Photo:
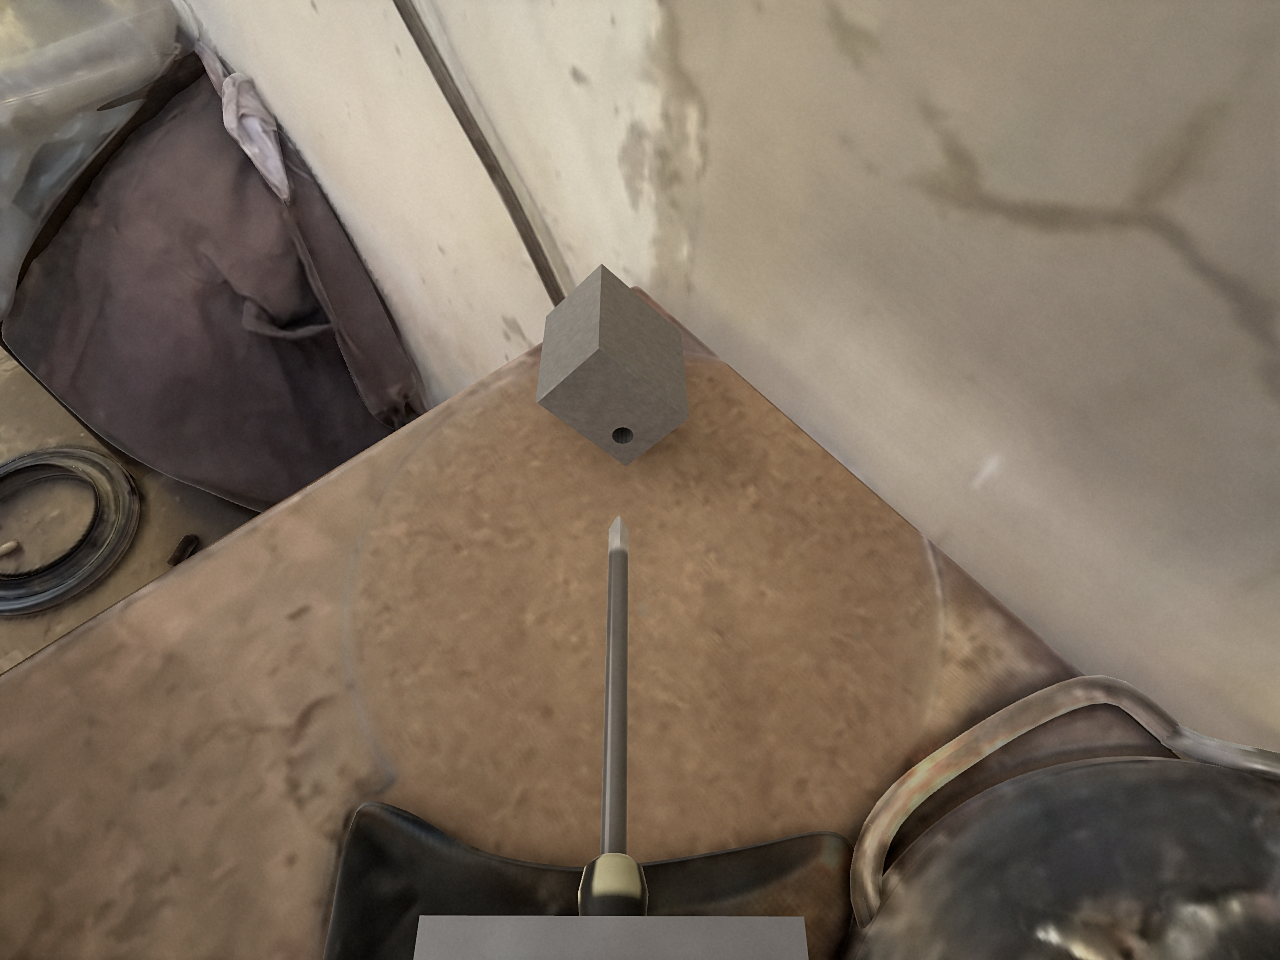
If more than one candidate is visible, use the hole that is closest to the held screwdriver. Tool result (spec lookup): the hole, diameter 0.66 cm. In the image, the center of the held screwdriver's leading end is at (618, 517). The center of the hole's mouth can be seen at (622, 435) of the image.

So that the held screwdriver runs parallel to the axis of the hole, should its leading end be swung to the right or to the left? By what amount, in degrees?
0.5° left

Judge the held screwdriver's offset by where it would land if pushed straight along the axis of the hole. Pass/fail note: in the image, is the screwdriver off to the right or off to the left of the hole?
Off to the left

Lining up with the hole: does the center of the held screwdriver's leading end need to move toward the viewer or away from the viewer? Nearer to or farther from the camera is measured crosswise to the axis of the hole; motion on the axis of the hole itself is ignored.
Toward

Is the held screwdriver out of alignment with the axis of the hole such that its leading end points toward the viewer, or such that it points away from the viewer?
Toward

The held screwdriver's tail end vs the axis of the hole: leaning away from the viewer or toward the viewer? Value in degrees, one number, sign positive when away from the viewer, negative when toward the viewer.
1.6

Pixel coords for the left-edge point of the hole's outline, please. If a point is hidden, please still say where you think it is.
(611, 435)

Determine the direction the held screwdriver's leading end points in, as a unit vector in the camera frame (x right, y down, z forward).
[-0.01, -0.71, 0.71]

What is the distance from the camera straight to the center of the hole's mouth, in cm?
25.0 cm

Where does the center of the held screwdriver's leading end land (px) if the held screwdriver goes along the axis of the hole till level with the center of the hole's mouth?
(619, 440)
